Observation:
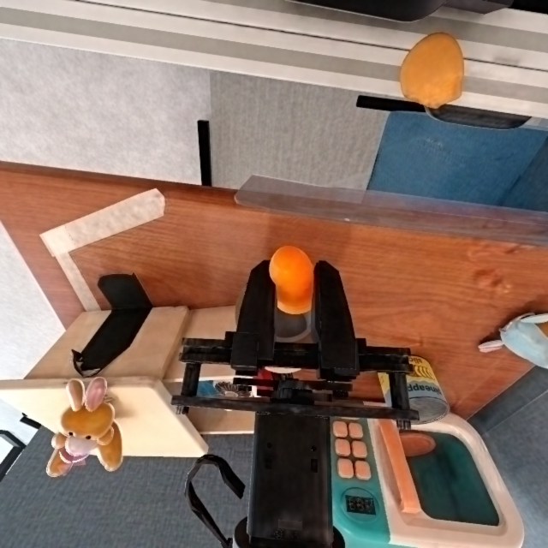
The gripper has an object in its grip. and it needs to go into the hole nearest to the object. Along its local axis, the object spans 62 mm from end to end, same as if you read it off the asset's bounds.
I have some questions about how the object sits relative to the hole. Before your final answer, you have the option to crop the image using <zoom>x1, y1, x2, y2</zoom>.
<zoom>220, 210, 390, 380</zoom>
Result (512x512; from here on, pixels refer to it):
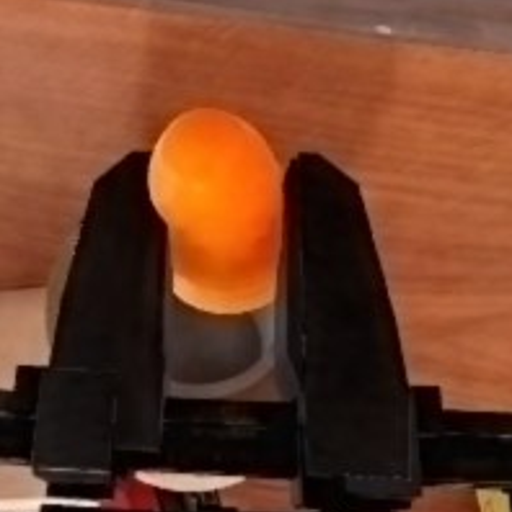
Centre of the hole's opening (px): (198, 304)
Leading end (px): (230, 242)
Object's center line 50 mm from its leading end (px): (202, 154)
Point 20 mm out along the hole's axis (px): (202, 273)
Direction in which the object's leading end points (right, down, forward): [0.16, 0.32, 0.93]
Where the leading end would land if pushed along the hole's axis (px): (223, 275)
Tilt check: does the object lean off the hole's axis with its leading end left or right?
Right
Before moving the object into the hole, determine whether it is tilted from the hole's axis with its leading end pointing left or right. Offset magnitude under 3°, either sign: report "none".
Right
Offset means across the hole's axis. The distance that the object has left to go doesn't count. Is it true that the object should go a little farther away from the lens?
No
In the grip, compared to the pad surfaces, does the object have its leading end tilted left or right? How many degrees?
Right, 6°
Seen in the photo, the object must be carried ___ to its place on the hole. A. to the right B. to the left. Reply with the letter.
B
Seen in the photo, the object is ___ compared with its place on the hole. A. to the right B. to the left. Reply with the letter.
A
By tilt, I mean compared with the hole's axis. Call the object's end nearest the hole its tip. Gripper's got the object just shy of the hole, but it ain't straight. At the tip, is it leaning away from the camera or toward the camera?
Away
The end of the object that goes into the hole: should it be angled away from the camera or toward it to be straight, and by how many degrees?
Toward the camera, 9°
